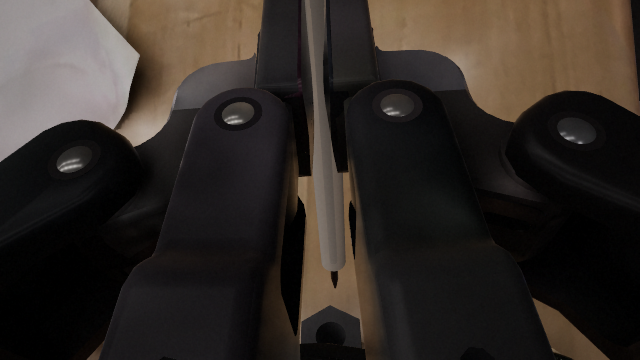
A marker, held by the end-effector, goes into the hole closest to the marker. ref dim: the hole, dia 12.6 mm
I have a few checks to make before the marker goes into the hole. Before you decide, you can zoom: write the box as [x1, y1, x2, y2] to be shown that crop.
[260, 190, 430, 360]
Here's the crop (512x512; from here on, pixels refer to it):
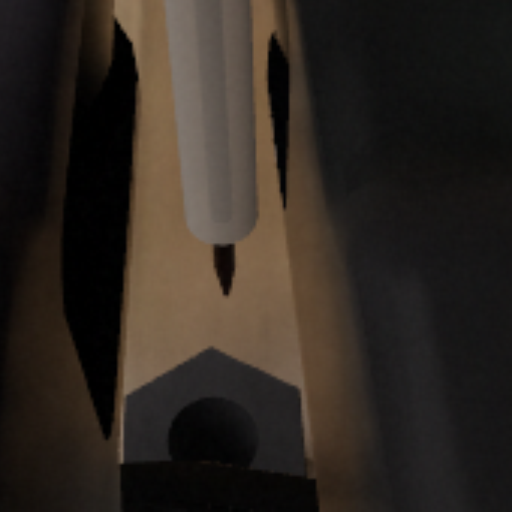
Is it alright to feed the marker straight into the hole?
Not yet. Shift the marker 0.0039 m left and 0.0017 m toward the camera. Then guide it straight in.
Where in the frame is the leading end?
(226, 293)
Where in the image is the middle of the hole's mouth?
(212, 439)
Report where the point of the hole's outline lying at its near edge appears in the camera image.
(217, 483)
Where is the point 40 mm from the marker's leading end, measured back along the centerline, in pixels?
(212, 70)
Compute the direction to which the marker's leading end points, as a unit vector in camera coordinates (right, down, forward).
[0.06, 0.73, 0.68]
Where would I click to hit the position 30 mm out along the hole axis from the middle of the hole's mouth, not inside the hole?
(197, 322)
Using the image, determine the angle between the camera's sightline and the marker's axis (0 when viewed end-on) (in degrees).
33°
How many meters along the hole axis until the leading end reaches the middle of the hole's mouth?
0.0327 m
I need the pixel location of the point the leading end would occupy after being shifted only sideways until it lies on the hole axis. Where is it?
(195, 310)
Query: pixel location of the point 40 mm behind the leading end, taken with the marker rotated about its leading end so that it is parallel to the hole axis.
(204, 71)
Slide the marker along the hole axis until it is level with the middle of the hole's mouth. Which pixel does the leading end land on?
(239, 424)
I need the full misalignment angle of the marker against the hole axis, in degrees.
1°
